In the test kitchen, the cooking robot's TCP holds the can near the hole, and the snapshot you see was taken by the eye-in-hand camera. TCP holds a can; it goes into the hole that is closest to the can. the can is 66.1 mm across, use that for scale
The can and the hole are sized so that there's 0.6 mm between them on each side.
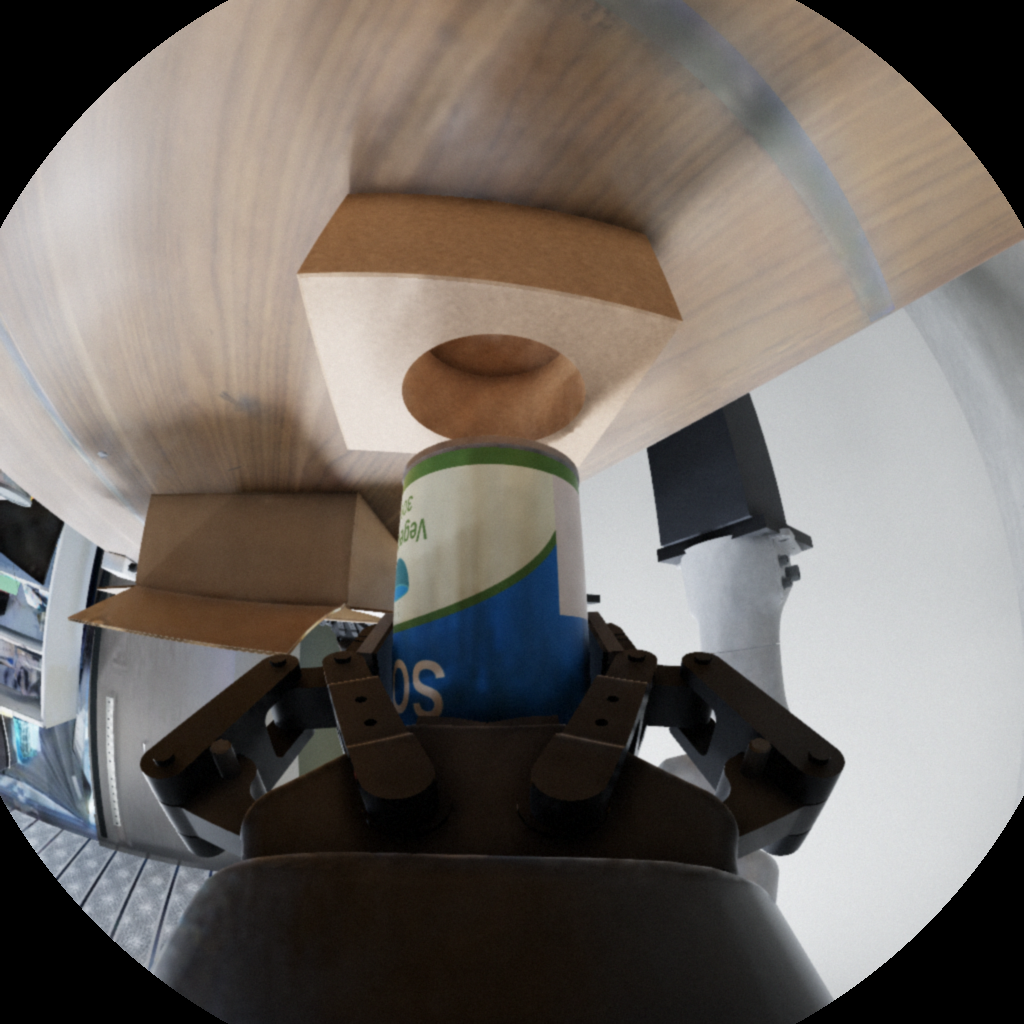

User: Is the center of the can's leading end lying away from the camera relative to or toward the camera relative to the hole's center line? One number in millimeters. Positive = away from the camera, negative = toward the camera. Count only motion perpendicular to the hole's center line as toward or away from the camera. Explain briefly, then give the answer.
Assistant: Leading end at (490, 482), hole at (493, 399)
Gap along the axis ≈ 25.0 mm
Pushed straight in, it lands at (492, 426)
Its miss has a component of 26.8 px away from the camera
Scale that way ≈ 1.47 px/mm
Offset = 26.8 / 1.47 = 18.2 mm
=> 18.2
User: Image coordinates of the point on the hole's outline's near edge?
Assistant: (495, 334)
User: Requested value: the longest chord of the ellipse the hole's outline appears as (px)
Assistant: 183 px
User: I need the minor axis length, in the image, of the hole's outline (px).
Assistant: 111 px
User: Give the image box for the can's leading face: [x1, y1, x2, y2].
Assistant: [403, 435, 578, 514]
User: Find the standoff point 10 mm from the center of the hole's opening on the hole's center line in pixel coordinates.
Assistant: (492, 422)
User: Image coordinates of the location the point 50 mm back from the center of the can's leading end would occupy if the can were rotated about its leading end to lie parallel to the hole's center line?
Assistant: (489, 616)
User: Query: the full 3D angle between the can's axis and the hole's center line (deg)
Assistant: 1 degree
